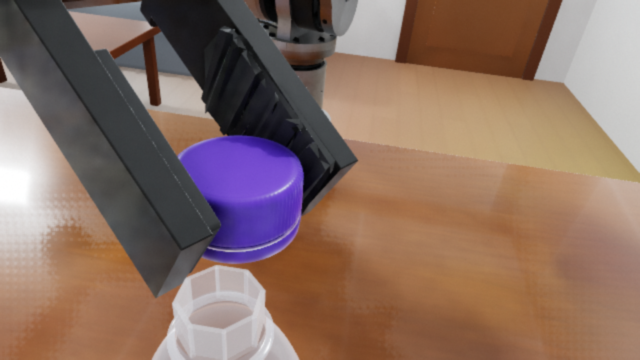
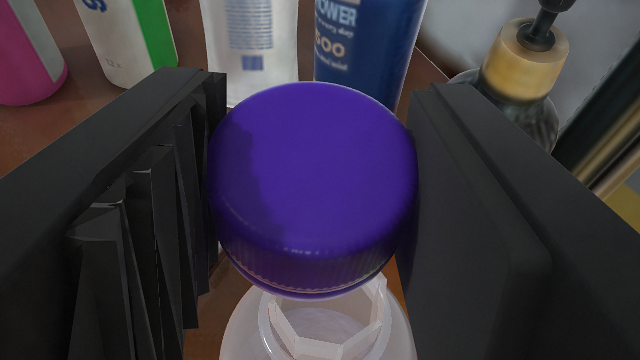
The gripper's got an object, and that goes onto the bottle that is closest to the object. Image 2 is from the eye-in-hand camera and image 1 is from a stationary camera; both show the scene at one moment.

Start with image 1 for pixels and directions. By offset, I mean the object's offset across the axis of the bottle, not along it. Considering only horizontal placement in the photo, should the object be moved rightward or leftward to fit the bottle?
It should be moved leftward.
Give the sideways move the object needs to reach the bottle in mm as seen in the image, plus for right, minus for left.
-5 mm
